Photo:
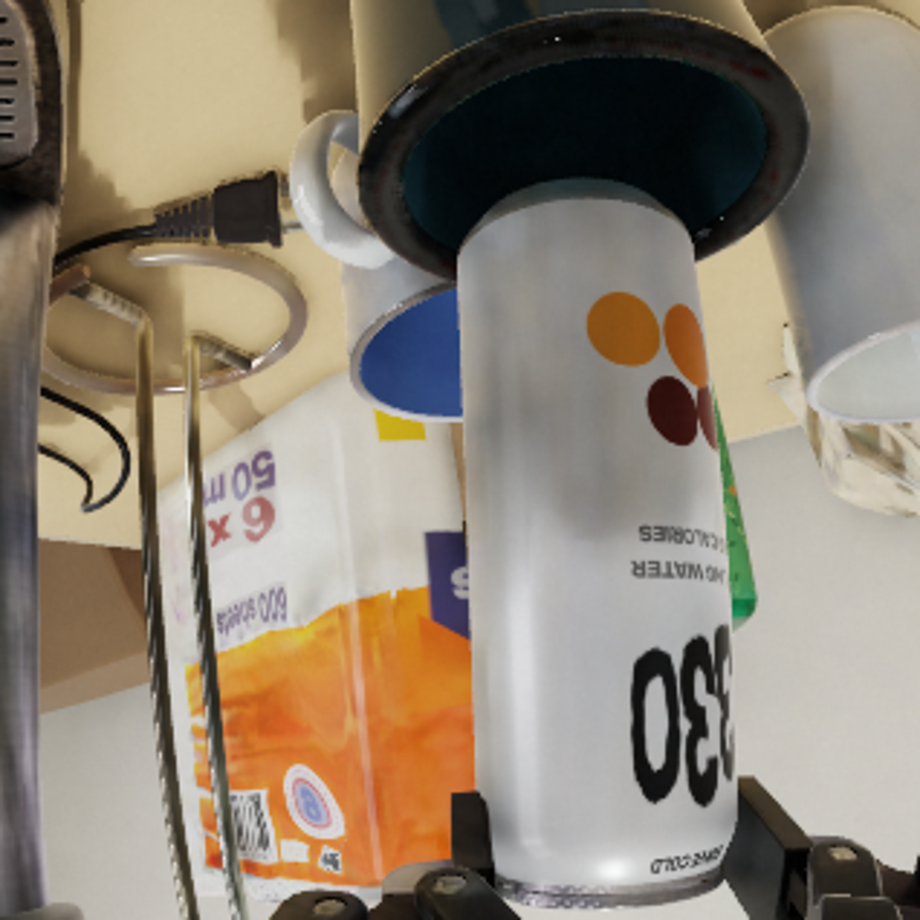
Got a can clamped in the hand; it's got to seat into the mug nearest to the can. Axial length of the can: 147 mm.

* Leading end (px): (572, 232)
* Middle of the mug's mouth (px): (588, 183)
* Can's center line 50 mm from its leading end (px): (593, 425)
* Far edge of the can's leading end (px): (584, 278)
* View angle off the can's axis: 57 degrees
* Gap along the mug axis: 5.8 mm
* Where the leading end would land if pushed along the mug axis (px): (567, 213)
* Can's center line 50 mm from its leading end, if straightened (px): (612, 422)
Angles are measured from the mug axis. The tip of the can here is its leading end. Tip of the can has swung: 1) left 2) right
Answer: 2
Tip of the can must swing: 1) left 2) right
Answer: 1
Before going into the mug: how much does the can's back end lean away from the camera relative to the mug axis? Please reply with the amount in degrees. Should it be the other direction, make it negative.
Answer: +1
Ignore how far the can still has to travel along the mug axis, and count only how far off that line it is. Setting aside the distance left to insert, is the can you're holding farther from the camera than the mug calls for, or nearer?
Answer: Farther
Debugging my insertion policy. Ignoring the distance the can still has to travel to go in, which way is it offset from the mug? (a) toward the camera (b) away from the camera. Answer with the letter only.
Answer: b
